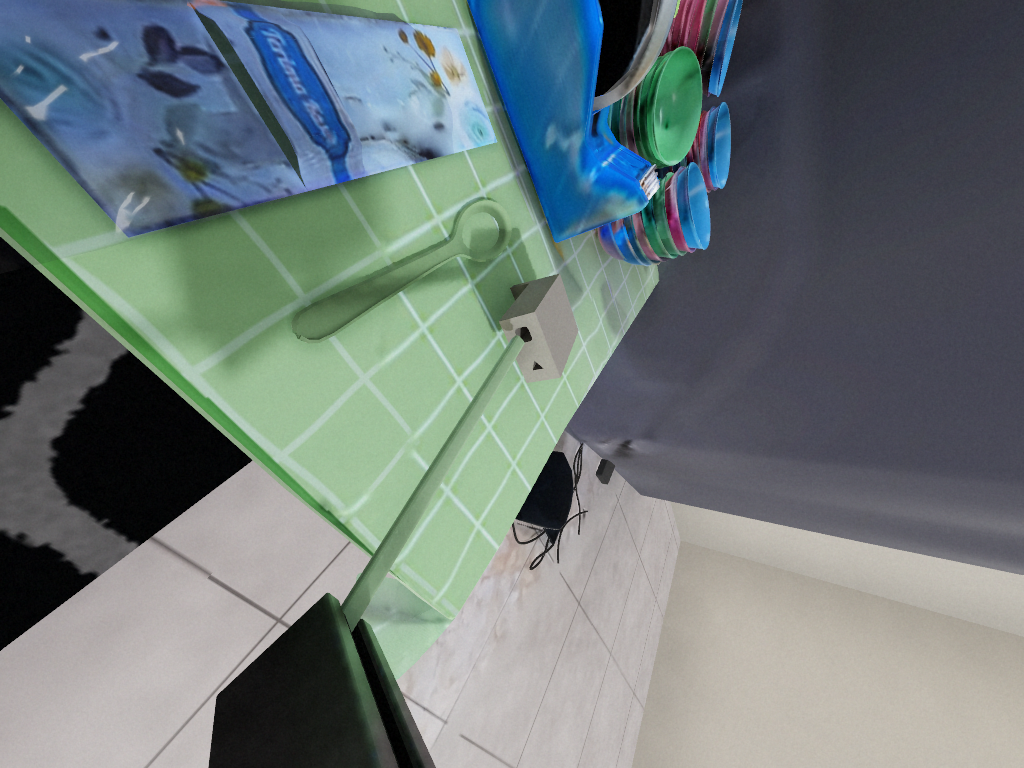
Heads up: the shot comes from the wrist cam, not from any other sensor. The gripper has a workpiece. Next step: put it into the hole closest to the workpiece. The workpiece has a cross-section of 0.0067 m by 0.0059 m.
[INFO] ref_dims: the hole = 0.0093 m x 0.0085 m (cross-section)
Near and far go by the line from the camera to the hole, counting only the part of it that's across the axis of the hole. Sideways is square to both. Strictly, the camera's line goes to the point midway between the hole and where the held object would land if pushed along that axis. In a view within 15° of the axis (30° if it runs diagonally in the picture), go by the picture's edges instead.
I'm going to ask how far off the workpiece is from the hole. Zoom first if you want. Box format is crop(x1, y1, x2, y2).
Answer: crop(460, 320, 560, 420)
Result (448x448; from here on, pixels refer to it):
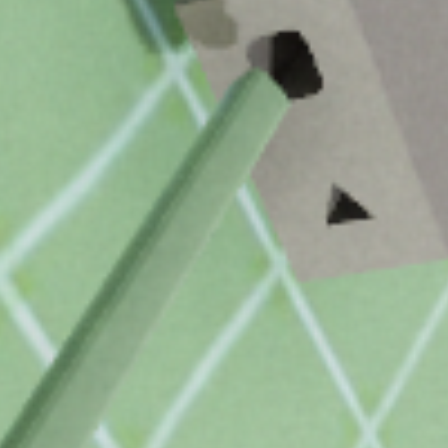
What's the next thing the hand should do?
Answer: Roll the workpiece 21° clockwise, as seen from its rear end. Then slide it straight in.
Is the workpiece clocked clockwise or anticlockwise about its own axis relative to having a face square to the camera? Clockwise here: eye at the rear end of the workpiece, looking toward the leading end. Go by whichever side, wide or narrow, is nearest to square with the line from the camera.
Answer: Clockwise
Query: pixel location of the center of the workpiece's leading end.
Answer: (261, 92)
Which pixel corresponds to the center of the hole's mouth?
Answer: (284, 66)
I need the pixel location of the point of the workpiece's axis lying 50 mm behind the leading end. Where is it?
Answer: (103, 348)
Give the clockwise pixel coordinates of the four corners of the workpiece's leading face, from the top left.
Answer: (226, 84), (260, 59), (297, 100), (263, 124)
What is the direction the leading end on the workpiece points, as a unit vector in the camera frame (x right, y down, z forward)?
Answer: [0.31, -0.58, 0.75]
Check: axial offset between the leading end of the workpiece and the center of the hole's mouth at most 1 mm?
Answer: No
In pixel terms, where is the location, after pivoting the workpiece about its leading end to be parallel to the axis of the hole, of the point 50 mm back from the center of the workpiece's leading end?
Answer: (96, 348)
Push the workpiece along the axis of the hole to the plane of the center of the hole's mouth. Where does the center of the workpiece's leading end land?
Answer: (281, 62)
